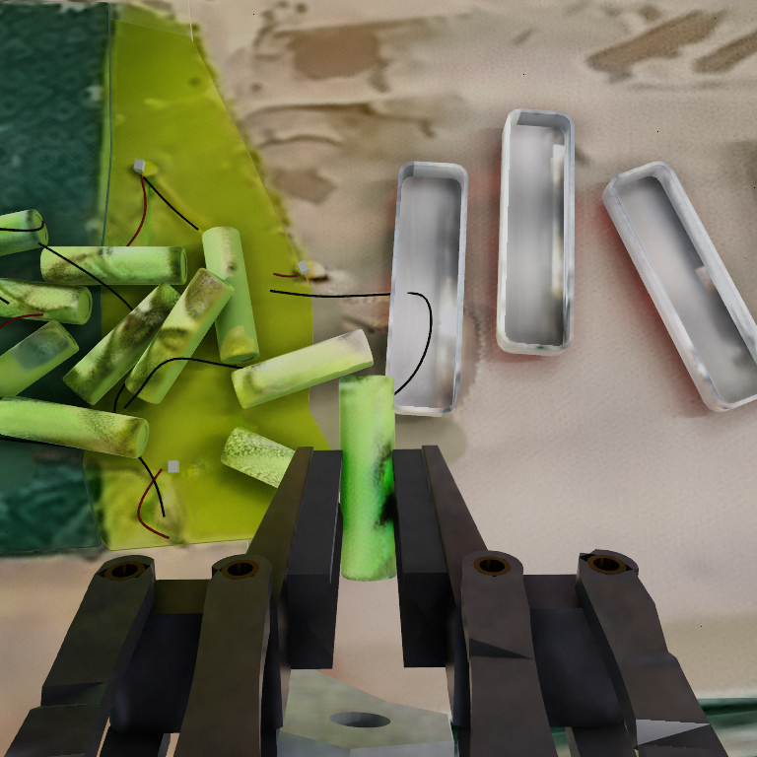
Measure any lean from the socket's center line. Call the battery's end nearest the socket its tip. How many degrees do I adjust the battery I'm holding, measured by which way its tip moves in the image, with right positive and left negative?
-4°
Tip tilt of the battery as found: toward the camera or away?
As found, the tip is tilted 8° away from the camera.
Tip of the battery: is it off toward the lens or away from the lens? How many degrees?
Away from the lens, 8°
